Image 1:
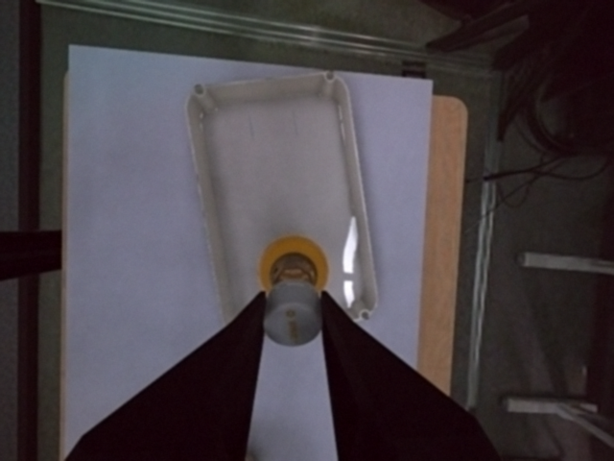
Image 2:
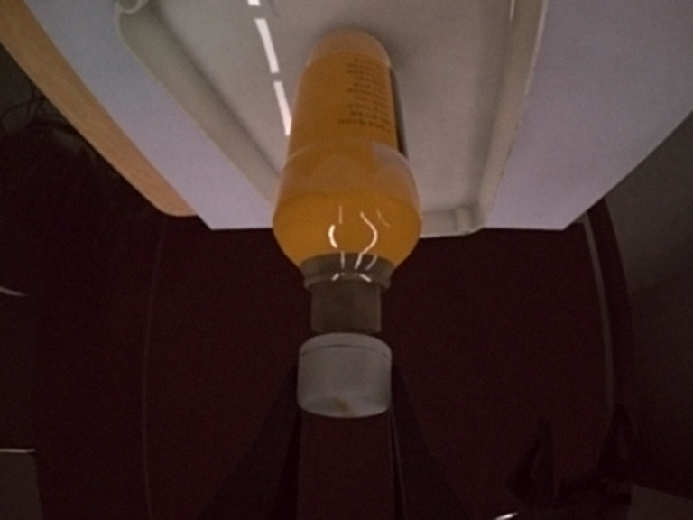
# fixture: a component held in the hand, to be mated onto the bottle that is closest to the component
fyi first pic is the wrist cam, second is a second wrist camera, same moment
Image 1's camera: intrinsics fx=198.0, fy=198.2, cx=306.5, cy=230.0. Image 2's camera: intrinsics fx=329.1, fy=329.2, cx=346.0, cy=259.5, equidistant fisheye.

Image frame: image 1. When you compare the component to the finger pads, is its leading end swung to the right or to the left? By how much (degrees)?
0 deg

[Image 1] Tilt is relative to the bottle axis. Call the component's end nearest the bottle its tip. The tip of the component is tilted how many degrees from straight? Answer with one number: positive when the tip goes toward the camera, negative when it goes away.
+22°

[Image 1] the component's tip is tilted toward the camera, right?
yes

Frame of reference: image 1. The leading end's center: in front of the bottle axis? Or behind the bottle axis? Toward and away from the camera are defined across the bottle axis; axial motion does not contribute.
Behind

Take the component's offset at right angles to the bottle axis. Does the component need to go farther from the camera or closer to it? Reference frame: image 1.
Closer to the camera, by 5.7 mm.

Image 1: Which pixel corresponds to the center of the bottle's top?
(293, 285)

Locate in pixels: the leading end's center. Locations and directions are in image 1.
(293, 300)

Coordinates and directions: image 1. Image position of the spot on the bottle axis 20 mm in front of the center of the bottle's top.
(293, 297)

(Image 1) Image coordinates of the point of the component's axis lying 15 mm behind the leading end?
(293, 321)

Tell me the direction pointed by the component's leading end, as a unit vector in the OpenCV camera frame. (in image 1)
[-0.05, -0.41, 0.91]

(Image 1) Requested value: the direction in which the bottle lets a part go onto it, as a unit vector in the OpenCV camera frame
[-0.07, -0.03, 1.00]

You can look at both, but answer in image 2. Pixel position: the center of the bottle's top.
(346, 330)

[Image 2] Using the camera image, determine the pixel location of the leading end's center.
(345, 354)

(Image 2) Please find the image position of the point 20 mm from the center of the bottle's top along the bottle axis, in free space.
(346, 385)

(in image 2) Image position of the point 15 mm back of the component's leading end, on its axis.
(344, 395)

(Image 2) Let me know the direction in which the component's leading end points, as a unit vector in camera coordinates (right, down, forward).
[0.02, -0.75, 0.66]

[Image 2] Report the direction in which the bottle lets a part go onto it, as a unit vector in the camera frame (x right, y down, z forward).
[0.01, -0.95, 0.32]

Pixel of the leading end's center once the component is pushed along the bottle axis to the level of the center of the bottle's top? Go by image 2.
(345, 329)

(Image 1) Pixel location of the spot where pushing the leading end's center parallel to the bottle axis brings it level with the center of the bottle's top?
(293, 294)

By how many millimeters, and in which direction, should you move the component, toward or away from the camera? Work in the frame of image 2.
5.7 mm away from the camera

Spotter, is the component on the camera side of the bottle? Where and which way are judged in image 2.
Yes
